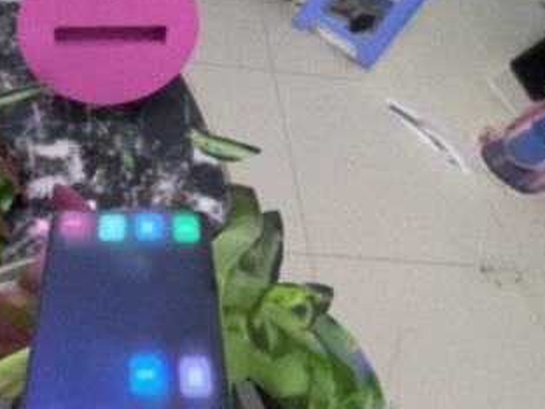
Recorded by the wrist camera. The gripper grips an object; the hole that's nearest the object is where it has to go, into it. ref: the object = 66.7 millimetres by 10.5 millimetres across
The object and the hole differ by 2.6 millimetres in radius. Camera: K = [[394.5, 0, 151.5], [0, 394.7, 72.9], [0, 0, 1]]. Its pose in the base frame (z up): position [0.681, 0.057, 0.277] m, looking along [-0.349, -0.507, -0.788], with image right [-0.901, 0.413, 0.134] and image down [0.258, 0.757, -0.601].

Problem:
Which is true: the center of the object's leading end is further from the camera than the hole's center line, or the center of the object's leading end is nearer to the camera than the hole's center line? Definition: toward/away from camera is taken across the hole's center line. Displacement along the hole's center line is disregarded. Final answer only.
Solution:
Further
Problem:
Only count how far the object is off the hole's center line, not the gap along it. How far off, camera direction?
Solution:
16.4 mm too far from the camera.
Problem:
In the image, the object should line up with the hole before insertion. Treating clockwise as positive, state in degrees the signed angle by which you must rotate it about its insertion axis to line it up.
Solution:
+2.9°
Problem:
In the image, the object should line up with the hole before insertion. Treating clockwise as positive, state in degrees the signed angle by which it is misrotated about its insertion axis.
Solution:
-2.9°
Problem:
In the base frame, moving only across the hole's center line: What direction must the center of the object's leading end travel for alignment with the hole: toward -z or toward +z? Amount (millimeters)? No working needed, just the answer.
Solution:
+z, 16.4 mm
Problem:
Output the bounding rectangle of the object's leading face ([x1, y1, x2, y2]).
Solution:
[54, 207, 206, 219]
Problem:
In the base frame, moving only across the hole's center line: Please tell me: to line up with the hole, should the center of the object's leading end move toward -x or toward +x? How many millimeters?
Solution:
-x, 3.8 mm
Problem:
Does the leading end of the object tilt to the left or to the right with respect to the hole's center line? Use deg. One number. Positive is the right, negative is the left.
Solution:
9.8
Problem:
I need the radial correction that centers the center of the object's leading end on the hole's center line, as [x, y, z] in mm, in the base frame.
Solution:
[-3.8, -3.8, 16.4]
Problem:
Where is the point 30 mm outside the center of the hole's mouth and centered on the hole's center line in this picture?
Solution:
(116, 64)
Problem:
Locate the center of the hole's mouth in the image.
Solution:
(111, 36)
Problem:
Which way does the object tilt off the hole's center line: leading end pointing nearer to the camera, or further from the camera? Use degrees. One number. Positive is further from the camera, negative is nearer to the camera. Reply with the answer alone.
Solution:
-8.0
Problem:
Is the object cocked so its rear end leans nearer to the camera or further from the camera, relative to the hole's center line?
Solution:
Further
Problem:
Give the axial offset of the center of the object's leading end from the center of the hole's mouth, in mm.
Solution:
117.9 mm
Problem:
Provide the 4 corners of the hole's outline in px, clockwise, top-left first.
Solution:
(53, 26), (167, 25), (164, 46), (54, 48)
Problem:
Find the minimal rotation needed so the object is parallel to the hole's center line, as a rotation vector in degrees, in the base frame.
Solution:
[8, -5, 8]
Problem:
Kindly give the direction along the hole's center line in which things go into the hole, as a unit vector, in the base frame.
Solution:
[-0.27, -0.92, -0.28]
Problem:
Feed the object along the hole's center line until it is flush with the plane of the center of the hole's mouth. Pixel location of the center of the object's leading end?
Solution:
(107, 58)
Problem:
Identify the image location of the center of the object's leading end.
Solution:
(131, 213)
